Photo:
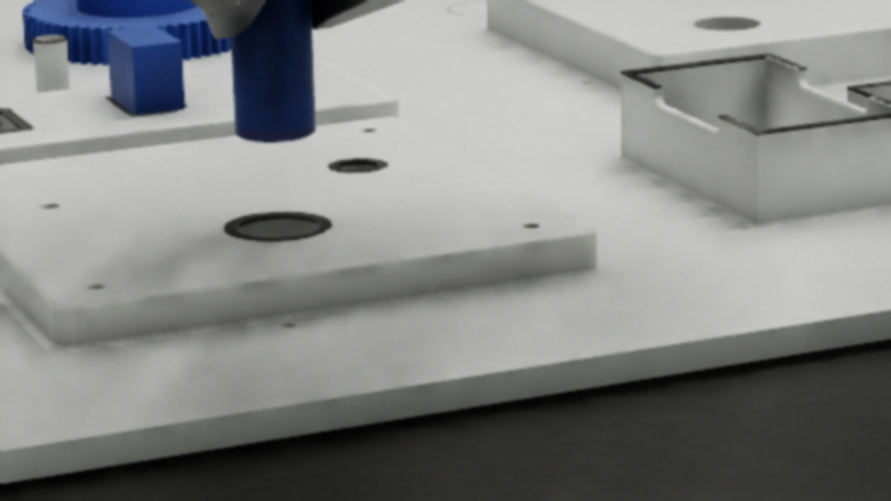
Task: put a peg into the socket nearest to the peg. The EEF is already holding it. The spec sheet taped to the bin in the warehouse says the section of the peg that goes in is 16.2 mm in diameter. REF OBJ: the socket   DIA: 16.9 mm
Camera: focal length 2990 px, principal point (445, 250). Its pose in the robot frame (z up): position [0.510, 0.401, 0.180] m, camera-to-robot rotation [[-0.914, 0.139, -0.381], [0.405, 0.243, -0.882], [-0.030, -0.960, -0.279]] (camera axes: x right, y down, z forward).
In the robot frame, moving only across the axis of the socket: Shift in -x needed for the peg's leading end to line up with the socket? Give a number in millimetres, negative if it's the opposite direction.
-0.5
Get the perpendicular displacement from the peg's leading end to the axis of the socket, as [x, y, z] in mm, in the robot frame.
[0.5, 0.2, 0.0]
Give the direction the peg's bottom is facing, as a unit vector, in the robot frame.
[0.00, -0.01, -1.00]
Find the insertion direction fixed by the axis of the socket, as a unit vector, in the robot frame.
[0.00, 0.00, -1.00]
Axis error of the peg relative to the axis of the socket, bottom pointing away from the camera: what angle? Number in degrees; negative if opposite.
0
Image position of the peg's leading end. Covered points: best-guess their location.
(275, 133)
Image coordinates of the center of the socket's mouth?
(278, 226)
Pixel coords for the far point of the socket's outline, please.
(277, 215)
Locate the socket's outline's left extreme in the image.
(235, 228)
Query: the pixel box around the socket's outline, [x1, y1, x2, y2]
[235, 215, 320, 238]
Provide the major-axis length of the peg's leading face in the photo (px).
81 px
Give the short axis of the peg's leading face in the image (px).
20 px
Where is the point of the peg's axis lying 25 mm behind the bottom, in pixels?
(270, 10)
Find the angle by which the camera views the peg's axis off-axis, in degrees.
76 deg
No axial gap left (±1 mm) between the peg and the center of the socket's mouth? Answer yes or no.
no
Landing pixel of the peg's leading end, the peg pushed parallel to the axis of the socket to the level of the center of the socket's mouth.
(280, 225)
